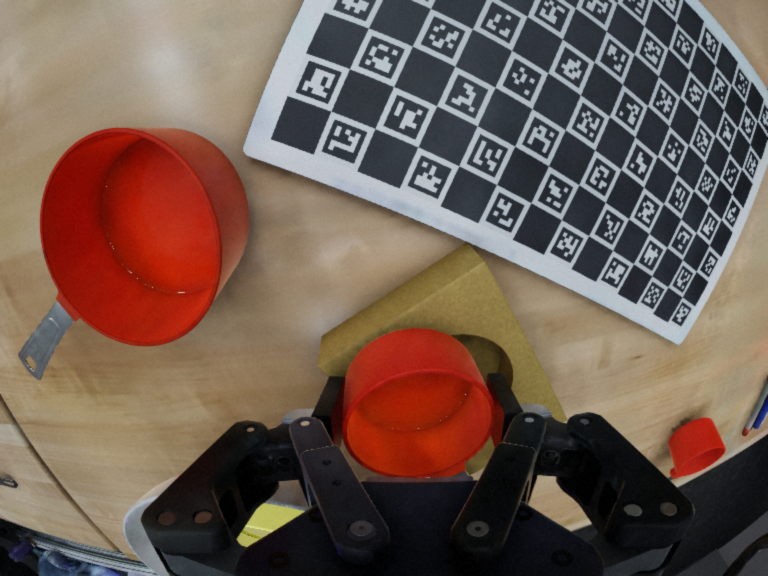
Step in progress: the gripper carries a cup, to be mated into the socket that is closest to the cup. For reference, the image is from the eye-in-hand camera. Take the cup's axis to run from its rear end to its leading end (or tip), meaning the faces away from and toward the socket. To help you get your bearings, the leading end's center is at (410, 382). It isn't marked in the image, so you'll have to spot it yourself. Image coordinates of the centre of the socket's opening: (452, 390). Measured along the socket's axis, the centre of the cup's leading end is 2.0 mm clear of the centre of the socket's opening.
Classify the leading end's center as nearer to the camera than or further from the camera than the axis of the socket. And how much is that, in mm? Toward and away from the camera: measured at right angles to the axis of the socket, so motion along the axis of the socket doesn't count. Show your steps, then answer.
Leading end at (410, 382), socket at (452, 390)
Gap along the axis ≈ 2.0 mm
Pushed straight in, it lands at (410, 379)
Its miss has a component of 21.9 px nearer to the camera
Scale that way ≈ 1.58 px/mm
Offset = 21.9 / 1.58 = 13.9 mm
Answer: Nearer, 13.9 mm
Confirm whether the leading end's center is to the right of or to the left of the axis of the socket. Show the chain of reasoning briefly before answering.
Leading end at (410, 382), socket at (452, 390)
Gap along the axis ≈ 2.0 mm
Pushed straight in, it lands at (410, 379)
Its miss has a component of 37.8 px to the left
Scale that way ≈ 2.08 px/mm
Offset = 37.8 / 2.08 = 18.2 mm
Answer: Left
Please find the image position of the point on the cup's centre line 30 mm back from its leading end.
(419, 426)
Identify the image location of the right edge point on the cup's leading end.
(472, 363)
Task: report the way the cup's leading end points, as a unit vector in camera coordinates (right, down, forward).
[-0.07, -0.40, 0.91]
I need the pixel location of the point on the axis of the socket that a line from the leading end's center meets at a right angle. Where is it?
(453, 392)
